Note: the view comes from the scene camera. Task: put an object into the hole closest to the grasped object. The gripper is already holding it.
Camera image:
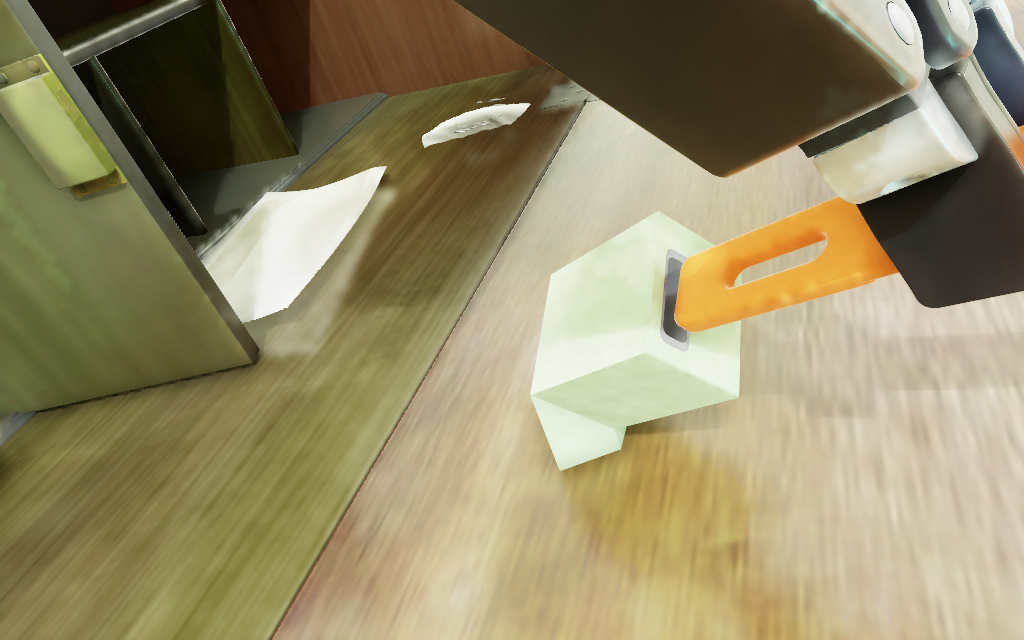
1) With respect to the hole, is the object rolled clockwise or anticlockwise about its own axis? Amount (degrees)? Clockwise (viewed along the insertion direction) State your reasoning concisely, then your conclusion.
Across its leading end, its midline runs from (678, 329) to (687, 265)
Matched to the hole, that would run from (679, 330) to (686, 265)
So it's rolled about 1° clockwise
Answer: 1° clockwise

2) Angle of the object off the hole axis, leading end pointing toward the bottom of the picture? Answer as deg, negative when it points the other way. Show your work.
Leading end at (682, 297)
30 mm back along its center line: (788, 260)
If it were straight, that would be at (786, 251)
The difference has a component of 8.3 px toward the bottom of the picture
At about 4.69 px/mm, that's 8.3 / 4.69 = 1.8 mm
Its rear end leans asin(1.8 / 30) = 3° that way, so its leading end points toward the top of the picture
Answer: -3

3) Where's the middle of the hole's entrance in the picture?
(677, 299)

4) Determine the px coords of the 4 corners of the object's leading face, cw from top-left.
(679, 260), (695, 270), (687, 334), (670, 324)

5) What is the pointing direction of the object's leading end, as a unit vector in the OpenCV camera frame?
[-0.55, 0.24, 0.80]

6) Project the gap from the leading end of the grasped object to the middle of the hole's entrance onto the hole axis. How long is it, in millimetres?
1.6 mm

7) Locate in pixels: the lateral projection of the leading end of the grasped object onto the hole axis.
(682, 296)

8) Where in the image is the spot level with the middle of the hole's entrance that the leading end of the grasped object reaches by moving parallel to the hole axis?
(678, 299)

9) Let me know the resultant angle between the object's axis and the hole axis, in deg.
3
